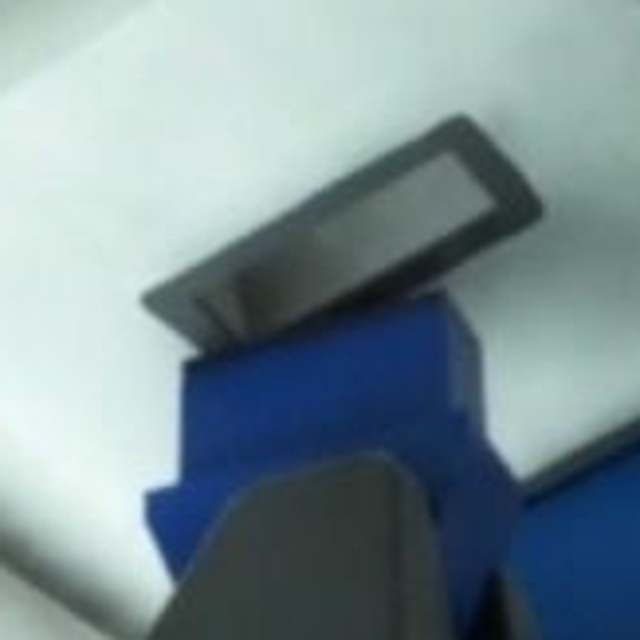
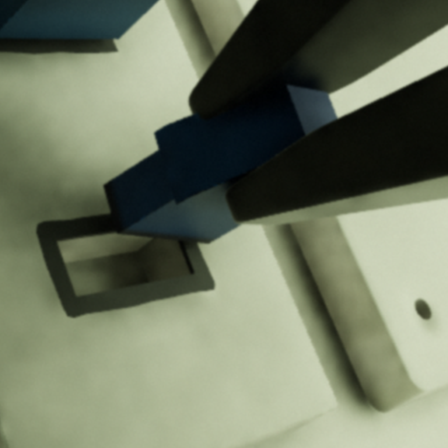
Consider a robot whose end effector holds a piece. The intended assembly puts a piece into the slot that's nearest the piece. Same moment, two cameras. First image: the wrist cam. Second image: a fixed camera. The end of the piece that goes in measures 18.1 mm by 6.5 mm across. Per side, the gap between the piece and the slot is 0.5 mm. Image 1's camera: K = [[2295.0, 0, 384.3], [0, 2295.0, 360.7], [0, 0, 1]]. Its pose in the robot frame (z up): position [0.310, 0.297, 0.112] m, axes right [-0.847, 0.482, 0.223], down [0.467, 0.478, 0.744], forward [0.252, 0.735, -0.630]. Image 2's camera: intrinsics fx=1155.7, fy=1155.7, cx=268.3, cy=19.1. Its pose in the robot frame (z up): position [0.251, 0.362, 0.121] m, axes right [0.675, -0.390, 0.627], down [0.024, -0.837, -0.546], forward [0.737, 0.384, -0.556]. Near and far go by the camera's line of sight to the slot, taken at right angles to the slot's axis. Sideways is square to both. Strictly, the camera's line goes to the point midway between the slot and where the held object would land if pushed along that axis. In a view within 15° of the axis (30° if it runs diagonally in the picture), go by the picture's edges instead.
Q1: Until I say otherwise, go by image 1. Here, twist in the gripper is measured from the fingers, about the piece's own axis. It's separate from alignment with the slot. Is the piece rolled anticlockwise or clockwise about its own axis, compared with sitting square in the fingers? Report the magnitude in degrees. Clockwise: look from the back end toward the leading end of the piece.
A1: clockwise, 5°
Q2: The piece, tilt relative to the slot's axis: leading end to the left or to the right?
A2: right
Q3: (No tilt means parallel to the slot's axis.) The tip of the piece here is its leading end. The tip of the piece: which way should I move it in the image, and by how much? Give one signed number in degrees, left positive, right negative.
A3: 12°
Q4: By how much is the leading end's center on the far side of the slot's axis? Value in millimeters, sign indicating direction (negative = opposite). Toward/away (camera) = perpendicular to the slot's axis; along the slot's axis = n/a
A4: 4.8
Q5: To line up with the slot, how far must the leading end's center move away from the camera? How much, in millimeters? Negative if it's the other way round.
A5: -4.8
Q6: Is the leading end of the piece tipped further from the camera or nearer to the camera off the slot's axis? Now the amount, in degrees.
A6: nearer, 3°
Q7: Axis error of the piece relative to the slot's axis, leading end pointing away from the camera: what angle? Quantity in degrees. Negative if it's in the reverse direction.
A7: -3
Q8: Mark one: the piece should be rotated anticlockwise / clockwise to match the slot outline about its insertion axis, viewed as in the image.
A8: anticlockwise
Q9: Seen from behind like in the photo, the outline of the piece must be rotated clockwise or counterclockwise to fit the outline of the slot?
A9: counterclockwise
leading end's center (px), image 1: (331, 351)
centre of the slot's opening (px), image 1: (347, 255)
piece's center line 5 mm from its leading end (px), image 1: (332, 416)
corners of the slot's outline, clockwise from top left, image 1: (188, 298), (450, 148), (505, 212), (251, 355)
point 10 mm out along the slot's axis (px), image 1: (382, 373)
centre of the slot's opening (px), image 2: (128, 257)
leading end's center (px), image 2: (158, 215)
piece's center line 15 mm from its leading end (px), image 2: (248, 160)
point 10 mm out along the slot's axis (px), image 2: (175, 220)
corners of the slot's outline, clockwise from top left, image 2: (55, 238), (174, 221), (195, 274), (75, 297)
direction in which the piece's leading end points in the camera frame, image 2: [-0.77, 0.51, 0.39]
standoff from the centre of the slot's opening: 3.2 mm
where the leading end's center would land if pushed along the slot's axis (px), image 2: (143, 226)
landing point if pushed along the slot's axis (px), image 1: (320, 315)
